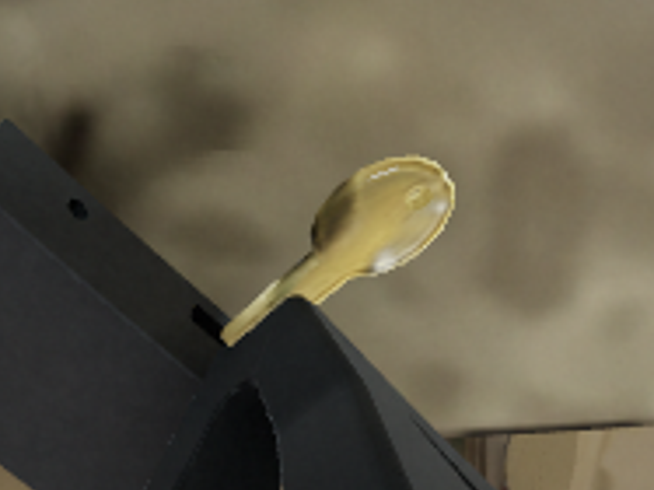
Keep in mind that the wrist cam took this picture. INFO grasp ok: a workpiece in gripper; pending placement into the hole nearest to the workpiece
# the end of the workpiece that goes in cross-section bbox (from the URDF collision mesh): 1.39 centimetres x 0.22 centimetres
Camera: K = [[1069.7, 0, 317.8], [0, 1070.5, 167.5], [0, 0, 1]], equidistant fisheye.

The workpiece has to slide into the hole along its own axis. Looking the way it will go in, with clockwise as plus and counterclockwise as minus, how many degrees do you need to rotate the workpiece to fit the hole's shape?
+32°

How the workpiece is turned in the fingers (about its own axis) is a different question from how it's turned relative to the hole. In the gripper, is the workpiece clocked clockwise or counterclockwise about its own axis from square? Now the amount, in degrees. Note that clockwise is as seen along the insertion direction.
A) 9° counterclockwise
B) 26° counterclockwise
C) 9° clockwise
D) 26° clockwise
B

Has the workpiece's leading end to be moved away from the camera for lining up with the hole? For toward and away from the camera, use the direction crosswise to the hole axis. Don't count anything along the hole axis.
Yes

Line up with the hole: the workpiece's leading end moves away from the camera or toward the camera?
Away

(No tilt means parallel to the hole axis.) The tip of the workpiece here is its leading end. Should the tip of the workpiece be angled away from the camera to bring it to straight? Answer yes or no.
yes

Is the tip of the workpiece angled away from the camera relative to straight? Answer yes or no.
no

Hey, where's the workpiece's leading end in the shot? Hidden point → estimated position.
(236, 345)

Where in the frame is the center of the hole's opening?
(232, 344)

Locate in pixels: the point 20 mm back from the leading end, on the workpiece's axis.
(350, 247)

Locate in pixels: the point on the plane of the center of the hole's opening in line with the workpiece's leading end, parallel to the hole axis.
(215, 360)

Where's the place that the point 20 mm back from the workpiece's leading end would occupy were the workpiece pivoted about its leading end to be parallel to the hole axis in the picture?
(352, 266)
